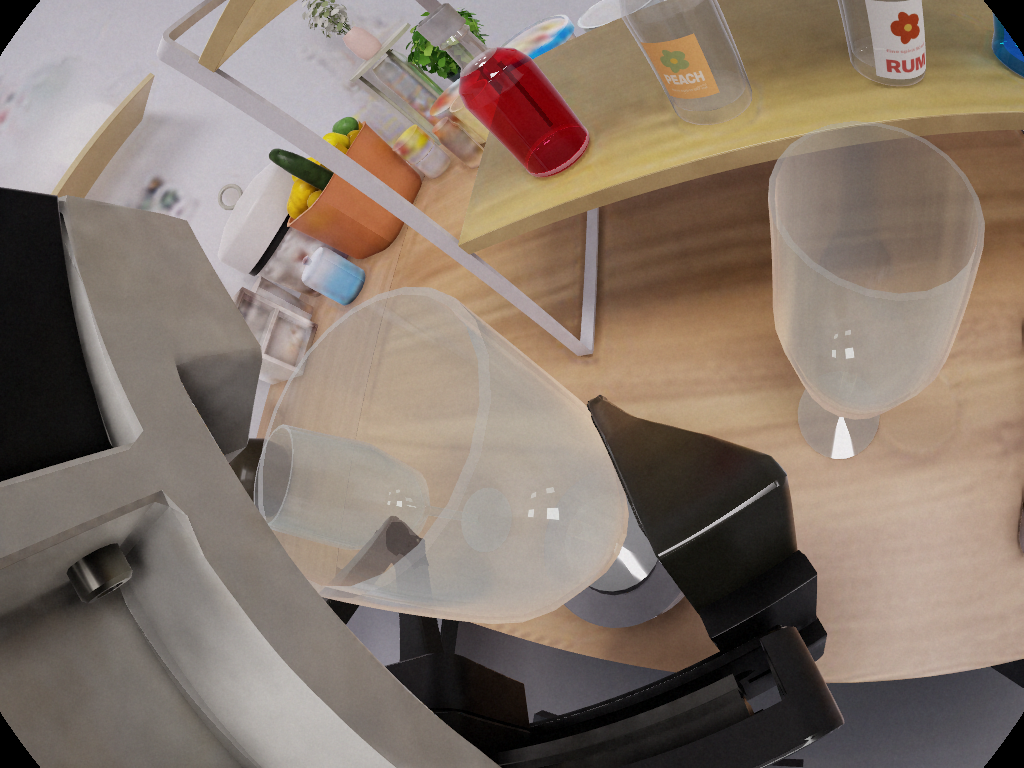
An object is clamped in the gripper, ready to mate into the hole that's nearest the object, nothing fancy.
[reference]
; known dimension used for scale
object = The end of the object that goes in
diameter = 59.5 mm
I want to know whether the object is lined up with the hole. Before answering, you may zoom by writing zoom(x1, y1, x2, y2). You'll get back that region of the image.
zoom(120, 138, 750, 768)
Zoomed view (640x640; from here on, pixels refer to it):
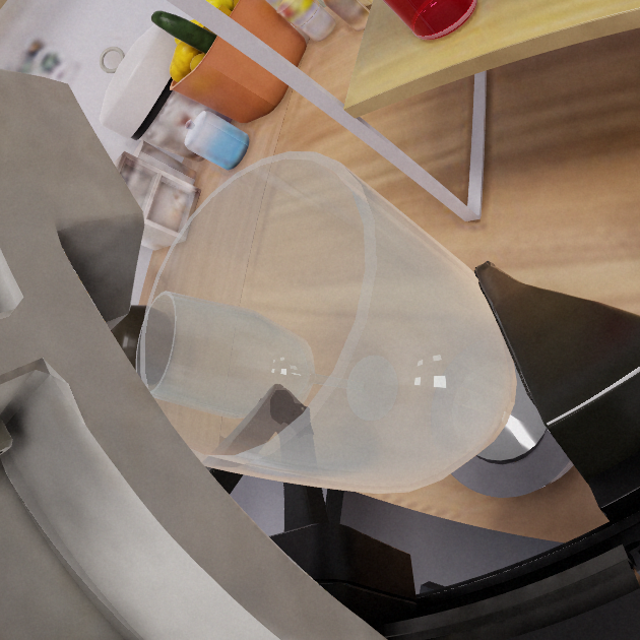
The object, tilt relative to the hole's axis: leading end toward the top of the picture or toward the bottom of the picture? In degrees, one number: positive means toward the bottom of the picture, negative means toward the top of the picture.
+4.3
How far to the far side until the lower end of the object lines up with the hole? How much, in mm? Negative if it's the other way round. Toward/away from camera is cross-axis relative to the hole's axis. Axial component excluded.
+11
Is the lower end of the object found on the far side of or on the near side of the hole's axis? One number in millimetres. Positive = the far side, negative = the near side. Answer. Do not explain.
-11
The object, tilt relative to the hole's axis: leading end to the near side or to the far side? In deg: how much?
Far side, 9.4 deg
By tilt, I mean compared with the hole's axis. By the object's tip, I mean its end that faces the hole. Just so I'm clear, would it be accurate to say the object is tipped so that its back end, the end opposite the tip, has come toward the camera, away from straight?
Yes
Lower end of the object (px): [499, 410]
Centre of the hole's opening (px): [501, 415]
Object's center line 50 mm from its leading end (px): [474, 401]
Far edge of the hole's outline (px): [457, 413]
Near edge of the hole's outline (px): [549, 416]
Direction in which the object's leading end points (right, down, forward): [0.45, 0.43, 0.78]
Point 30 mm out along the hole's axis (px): [480, 414]
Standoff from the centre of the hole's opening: 28 mm
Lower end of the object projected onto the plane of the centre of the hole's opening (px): [516, 411]
